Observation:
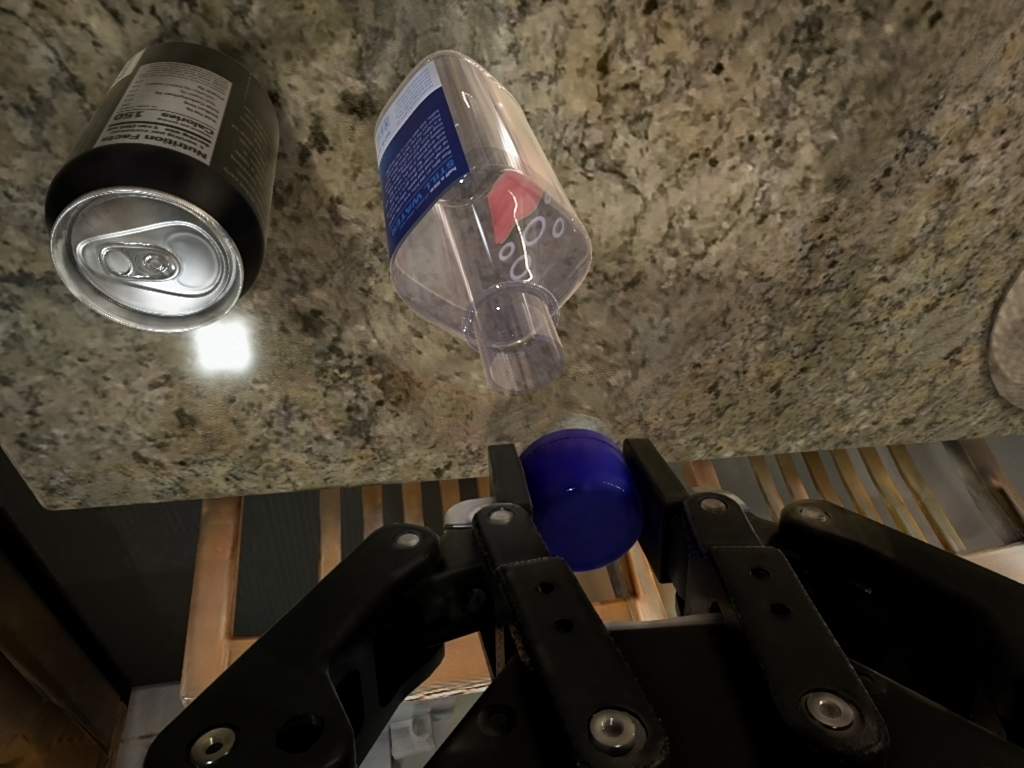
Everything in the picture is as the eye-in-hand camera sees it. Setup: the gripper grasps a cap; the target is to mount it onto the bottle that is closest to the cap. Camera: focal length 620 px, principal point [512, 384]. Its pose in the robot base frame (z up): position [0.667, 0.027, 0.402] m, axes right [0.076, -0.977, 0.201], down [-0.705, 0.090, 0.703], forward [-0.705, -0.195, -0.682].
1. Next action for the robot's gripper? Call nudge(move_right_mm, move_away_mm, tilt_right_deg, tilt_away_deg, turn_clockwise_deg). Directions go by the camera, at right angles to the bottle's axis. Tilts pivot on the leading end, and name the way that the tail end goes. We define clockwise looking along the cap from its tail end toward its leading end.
nudge(-2.3, -7.0, 2, 16, 0)
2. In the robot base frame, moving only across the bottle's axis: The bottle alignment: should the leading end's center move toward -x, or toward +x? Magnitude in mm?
+x, 6.0 mm
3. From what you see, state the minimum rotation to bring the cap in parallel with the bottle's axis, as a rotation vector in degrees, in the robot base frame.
[7, -15, 0]
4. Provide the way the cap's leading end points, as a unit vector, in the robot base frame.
[-0.26, -0.12, -0.96]
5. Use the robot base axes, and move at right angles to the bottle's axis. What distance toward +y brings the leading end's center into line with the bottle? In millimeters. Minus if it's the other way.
4.4
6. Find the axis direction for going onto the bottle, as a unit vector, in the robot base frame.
[0.00, 0.00, -1.00]
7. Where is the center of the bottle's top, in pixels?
[525, 365]
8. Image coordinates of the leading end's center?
[568, 475]
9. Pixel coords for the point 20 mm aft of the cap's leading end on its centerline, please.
[583, 526]
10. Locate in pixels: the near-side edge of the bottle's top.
[515, 336]
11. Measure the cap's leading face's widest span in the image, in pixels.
115 px
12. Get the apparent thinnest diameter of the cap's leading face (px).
89 px
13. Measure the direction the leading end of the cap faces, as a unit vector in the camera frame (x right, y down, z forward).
[-0.10, -0.50, 0.86]
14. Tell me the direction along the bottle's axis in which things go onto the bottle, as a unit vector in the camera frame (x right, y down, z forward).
[-0.20, -0.70, 0.68]
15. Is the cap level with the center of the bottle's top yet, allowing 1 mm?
No
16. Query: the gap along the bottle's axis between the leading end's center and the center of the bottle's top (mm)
37.8 mm
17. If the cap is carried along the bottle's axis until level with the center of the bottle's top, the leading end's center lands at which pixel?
[537, 378]
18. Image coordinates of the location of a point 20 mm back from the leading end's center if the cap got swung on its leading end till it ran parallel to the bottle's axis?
[589, 539]
